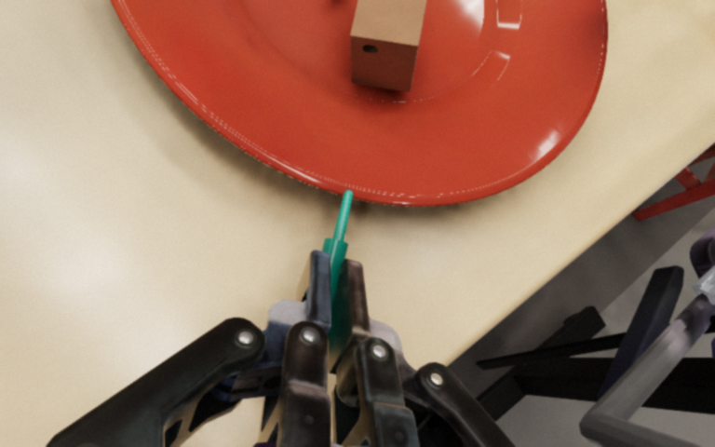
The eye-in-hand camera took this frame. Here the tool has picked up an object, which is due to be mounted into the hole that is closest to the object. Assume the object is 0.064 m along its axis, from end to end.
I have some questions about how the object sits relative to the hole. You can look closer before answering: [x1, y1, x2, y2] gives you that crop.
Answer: [190, 0, 540, 350]
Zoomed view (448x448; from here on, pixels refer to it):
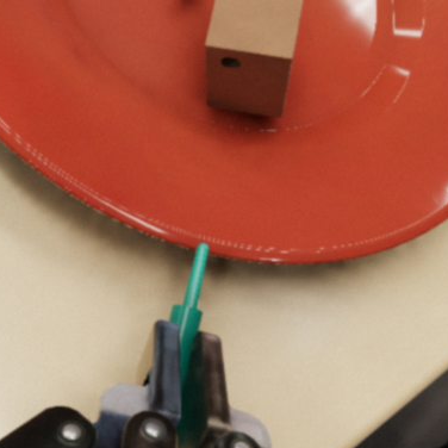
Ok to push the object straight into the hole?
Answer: No. Tilt the object's tail end 2° nearer to the camera, pivoting on its leading end. Shift the object 3.7 mm to the left and 3.8 mm nearer to the camera. Then push it straight in.
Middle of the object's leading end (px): (204, 243)
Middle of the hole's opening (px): (230, 62)
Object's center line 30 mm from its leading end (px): (183, 336)
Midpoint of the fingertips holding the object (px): (177, 349)
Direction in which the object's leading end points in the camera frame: [0.21, -0.94, 0.26]
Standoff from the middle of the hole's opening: 64.5 mm
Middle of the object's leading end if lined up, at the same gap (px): (193, 237)
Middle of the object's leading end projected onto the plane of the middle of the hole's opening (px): (239, 71)
